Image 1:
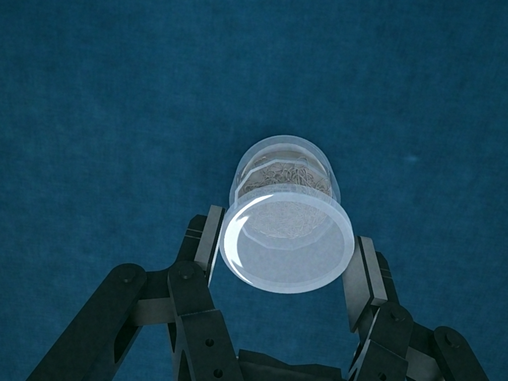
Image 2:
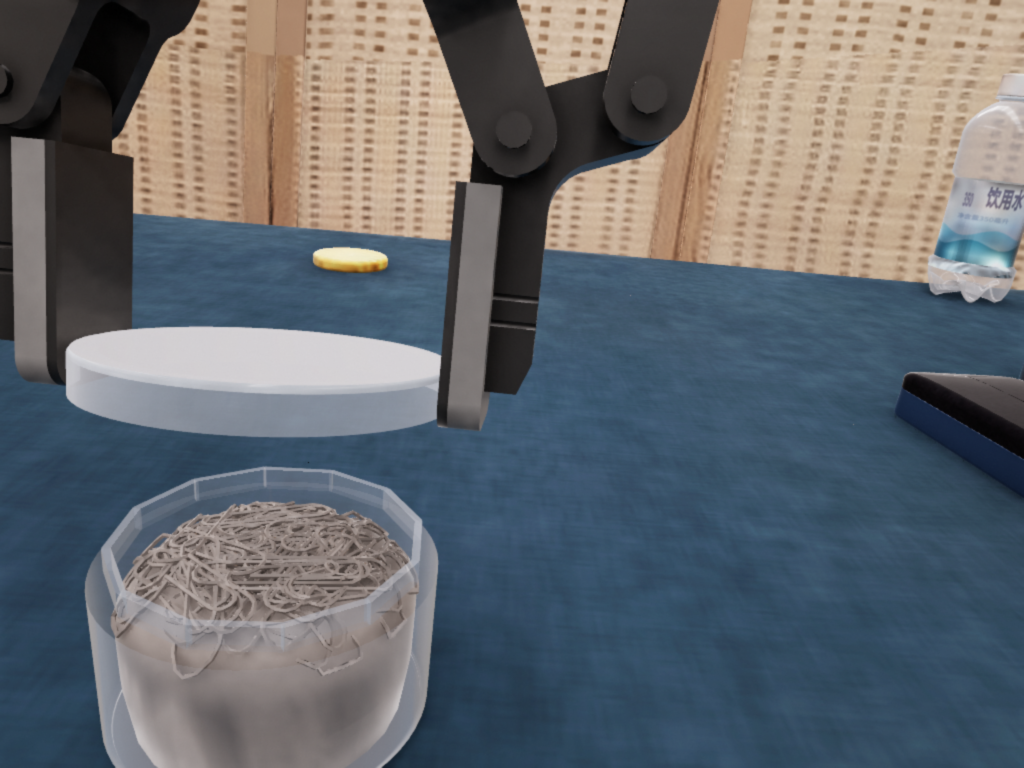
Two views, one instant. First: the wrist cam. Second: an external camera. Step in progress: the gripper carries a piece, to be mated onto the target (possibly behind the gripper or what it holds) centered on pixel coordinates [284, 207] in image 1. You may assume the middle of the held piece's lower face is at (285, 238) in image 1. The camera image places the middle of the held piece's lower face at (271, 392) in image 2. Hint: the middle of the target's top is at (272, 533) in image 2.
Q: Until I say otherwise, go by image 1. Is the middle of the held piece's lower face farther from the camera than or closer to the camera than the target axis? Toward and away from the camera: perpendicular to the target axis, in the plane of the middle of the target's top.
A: Farther
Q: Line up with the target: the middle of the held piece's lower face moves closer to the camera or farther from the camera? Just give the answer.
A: Closer
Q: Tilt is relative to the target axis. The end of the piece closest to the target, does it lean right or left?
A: It leans right.
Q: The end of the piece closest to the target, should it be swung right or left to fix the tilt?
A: It should be swung left.
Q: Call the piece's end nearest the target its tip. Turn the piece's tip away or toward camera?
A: away
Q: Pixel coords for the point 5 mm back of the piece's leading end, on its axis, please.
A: (285, 245)
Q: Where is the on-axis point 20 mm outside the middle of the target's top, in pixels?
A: (285, 227)
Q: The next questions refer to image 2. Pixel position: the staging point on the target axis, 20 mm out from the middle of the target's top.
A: (271, 428)
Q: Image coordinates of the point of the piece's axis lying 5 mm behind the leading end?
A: (272, 362)
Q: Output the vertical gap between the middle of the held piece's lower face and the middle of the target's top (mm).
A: 26 mm
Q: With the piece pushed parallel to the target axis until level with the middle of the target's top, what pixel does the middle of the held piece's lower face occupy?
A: (272, 525)
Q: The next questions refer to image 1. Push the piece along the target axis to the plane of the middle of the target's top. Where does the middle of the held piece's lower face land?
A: (284, 212)
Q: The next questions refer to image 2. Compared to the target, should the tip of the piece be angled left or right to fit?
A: Right.
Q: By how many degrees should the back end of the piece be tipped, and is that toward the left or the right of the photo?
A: 3°, toward the left.
